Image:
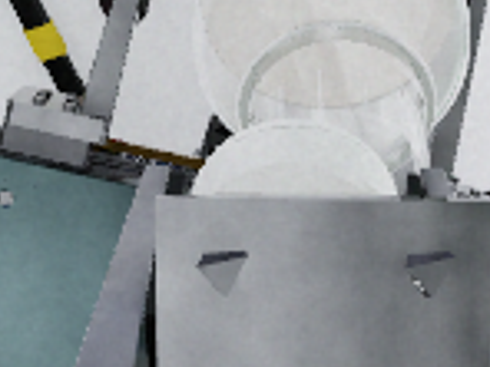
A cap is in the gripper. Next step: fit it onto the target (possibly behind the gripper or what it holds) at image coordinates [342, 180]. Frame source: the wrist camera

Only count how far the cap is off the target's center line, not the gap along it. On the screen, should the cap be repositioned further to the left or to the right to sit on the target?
It should be repositioned further to the right.
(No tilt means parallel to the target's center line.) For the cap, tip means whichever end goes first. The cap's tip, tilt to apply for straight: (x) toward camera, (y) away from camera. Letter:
x
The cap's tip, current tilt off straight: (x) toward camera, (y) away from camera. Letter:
y
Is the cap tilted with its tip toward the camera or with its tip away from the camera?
It's tilted 13° with its tip away from the camera.
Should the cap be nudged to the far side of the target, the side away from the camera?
No
